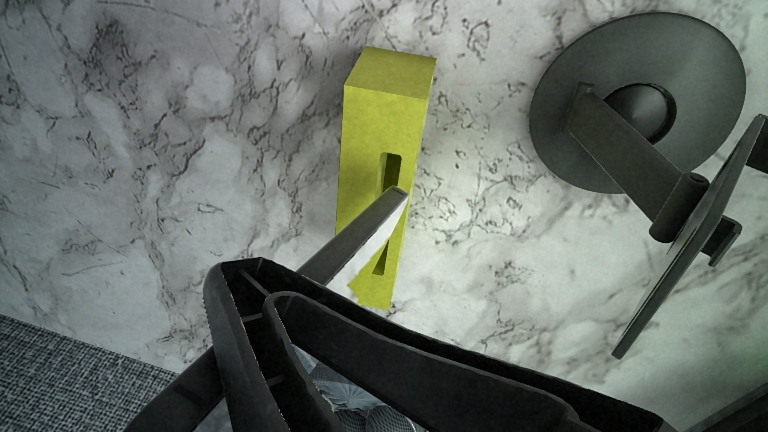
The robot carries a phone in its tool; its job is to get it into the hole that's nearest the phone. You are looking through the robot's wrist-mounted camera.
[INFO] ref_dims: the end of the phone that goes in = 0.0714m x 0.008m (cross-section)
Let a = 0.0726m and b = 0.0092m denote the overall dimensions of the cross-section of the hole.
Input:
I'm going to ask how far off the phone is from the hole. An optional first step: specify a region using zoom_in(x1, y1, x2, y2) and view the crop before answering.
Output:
zoom_in(50, 2, 480, 432)
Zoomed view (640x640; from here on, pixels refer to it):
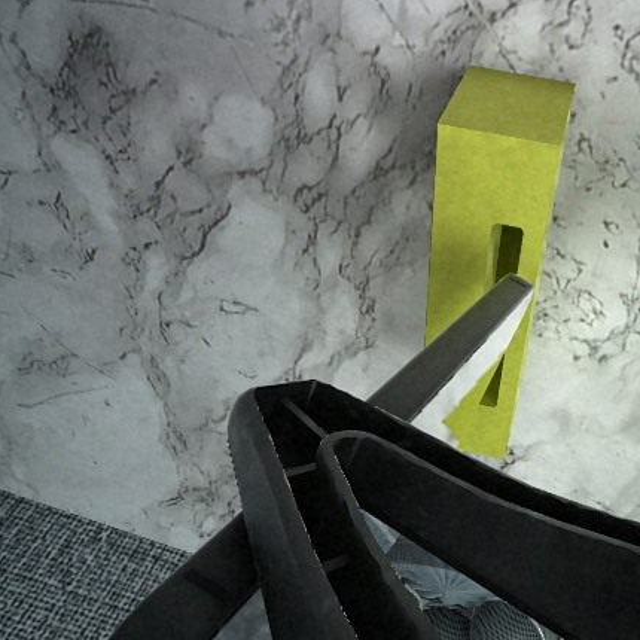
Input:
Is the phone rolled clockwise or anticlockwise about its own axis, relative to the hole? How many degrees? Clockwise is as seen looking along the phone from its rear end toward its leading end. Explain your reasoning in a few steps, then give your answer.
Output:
Across its leading end, its midline runs from (466, 369) to (490, 382)
Matched to the hole, that would run from (465, 371) to (491, 379)
So it's rolled about 14° clockwise
=> 14° clockwise
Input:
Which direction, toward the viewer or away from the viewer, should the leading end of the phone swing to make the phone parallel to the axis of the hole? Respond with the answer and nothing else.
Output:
toward
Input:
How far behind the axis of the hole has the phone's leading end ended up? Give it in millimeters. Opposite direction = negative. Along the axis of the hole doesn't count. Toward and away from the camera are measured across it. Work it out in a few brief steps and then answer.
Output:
Leading end at (478, 375), hole at (494, 324)
Gap along the axis ≈ 23.9 mm
Pushed straight in, it lands at (493, 322)
Its miss has a component of 1.5 px toward the viewer
Scale that way ≈ 2.48 px/mm
Offset = 1.5 / 2.48 = 0.6 mm
=> -0.6
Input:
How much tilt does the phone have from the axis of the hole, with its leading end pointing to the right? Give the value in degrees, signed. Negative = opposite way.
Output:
12
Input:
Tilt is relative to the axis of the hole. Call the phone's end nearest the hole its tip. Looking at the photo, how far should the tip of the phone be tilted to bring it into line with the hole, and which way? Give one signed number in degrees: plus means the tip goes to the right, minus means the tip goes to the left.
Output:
-12°
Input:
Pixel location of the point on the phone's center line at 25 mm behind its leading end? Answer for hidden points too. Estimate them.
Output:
(446, 412)
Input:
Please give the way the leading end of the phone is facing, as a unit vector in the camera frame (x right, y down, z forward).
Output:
[0.29, -0.30, 0.91]
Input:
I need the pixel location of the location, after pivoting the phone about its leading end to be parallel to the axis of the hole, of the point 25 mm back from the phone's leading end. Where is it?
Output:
(459, 442)
